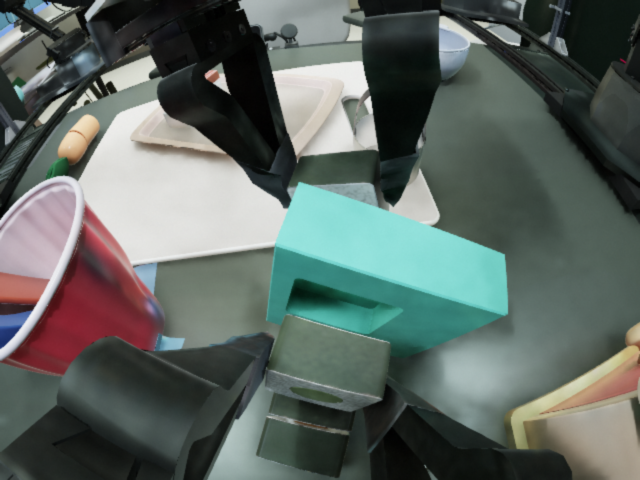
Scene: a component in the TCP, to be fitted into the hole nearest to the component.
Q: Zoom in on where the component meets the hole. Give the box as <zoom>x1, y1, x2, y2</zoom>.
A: <zoom>240, 220, 470, 450</zoom>
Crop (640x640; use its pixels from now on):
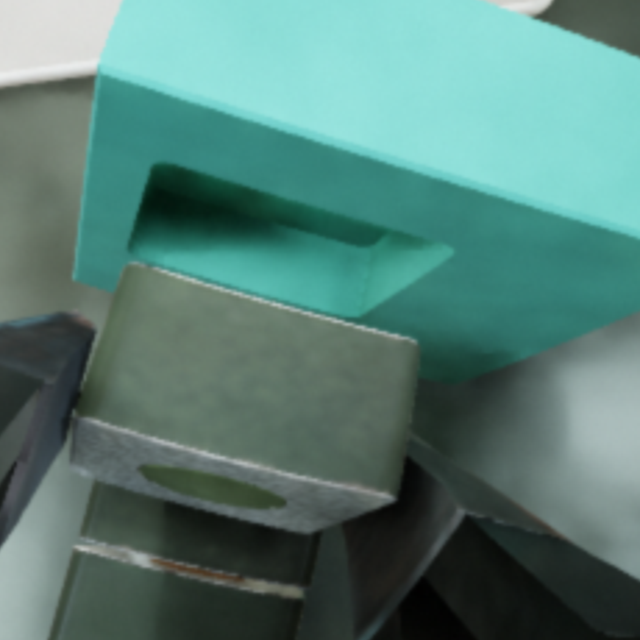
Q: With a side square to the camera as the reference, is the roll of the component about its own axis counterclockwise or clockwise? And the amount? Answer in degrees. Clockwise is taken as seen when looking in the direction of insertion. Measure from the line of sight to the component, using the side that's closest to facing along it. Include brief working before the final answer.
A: Across its leading end, its midline runs from [117, 303] to [375, 374]
Square to the camera, that would run from [116, 309] to [380, 369]
So it's rolled about 7° clockwise
=> Clockwise, 7 degrees
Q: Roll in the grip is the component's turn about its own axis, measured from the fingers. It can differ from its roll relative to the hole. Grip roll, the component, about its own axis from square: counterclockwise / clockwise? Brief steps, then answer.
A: Across its leading end, its midline runs from [117, 303] to [375, 374]
Square in the fingers, that would run from [118, 299] to [371, 377]
So it's rolled about 5° counterclockwise
=> Counterclockwise
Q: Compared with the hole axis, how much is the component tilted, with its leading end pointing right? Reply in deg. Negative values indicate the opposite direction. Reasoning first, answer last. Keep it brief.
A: Leading end at [248, 341]
20 mm back along its center line: [213, 480]
If it were straight, that would be at [211, 483]
The difference has a component of 1.1 px right
At about 7.84 px/mm, that's 1.1 / 7.84 = 0.1 mm
Its rear end leans asin(0.1 / 20) = 0° that way
=> 0
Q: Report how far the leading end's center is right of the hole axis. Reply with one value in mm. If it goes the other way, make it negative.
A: -0.4
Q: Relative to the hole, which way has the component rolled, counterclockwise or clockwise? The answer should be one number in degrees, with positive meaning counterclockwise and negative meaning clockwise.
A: 2
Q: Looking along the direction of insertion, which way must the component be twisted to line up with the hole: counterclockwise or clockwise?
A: clockwise
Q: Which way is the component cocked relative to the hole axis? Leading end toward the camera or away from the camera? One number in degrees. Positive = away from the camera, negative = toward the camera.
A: 7
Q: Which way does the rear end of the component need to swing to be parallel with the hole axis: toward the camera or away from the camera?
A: Away
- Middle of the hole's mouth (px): [272, 254]
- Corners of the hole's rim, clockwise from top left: [154, 157], [461, 249], [355, 320], [125, 253]
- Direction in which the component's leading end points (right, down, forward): [0.23, -0.74, 0.63]
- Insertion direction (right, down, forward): [0.24, -0.82, 0.53]
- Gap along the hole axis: 13.3 mm
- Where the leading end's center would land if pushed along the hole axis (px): [269, 253]
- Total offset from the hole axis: 0.4 mm
